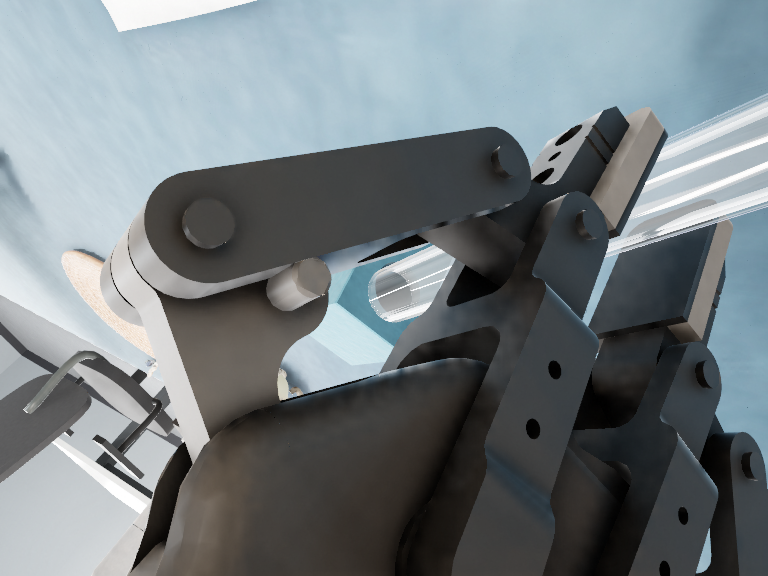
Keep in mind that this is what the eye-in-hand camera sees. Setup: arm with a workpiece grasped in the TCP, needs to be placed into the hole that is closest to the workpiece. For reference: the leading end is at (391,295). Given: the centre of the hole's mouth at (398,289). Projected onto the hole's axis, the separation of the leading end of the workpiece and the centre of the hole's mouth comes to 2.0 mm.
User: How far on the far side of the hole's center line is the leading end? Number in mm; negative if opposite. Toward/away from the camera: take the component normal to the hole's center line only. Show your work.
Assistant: Leading end at (391,295), hole at (398,289)
Gap along the axis ≈ 2.0 mm
Pushed straight in, it lands at (387,296)
Its miss has a component of 11.9 px toward the camera
Scale that way ≈ 2.19 px/mm
Offset = 11.9 / 2.19 = 5.4 mm
=> -5.4

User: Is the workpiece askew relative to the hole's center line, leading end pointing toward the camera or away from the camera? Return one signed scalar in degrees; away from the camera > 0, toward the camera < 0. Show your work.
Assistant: If it were straight, the workpiece would be seen about 38° from end-on
It's seen about 36° from end-on
Its back end leans 38 - 36 = 2° toward the camera, so its leading end points away from the camera
=> 2

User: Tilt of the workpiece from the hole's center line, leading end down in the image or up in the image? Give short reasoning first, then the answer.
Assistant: Leading end at (391,295)
50 mm back along its center line: (488,258)
If it were straight, that would be at (494,268)
The difference has a component of 12.0 px up in the image
At about 3.49 px/mm, that's 12.0 / 3.49 = 3.4 mm
Its back end leans asin(3.4 / 50) = 4° that way, so its leading end points down in the image
=> down
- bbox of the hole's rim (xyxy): [375, 261, 419, 317]
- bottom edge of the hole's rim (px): (405,316)
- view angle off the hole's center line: 39°
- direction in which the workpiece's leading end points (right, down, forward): [-0.55, 0.22, 0.81]
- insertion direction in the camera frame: [-0.59, 0.16, 0.79]
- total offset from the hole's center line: 5.6 mm
